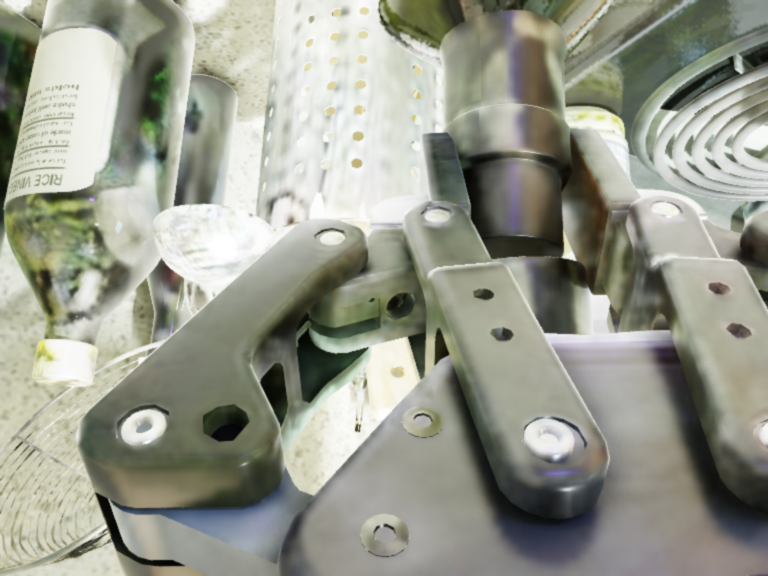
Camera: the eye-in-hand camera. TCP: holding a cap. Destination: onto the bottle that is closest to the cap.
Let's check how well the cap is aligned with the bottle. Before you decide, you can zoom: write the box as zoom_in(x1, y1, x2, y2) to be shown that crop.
zoom_in(440, 160, 660, 380)
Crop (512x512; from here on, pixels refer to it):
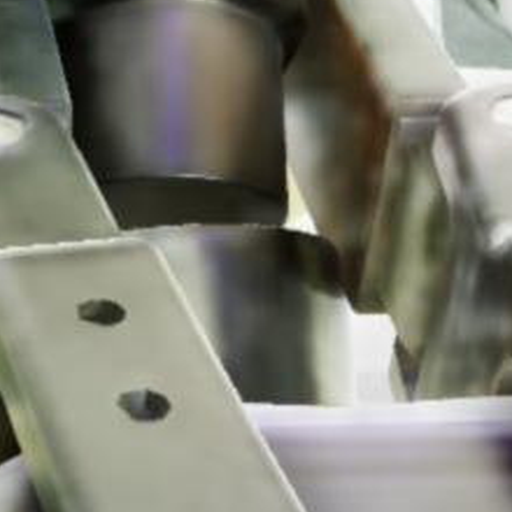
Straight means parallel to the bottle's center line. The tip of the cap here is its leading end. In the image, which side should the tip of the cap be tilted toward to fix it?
Right
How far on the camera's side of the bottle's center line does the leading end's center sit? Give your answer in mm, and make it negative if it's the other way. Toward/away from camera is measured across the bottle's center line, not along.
0.0
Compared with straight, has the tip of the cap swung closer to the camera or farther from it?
closer
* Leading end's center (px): [178, 260]
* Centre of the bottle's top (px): [155, 225]
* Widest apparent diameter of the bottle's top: 262 px
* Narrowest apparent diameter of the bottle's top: 91 px
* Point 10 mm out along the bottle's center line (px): [158, 326]
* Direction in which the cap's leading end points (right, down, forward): [-0.02, -0.98, 0.20]
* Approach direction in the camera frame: [0.03, -0.95, 0.31]
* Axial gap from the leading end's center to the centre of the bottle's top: 3.5 mm
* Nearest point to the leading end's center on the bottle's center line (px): [156, 260]
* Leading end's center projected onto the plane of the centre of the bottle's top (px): [177, 225]
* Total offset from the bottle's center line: 2.0 mm
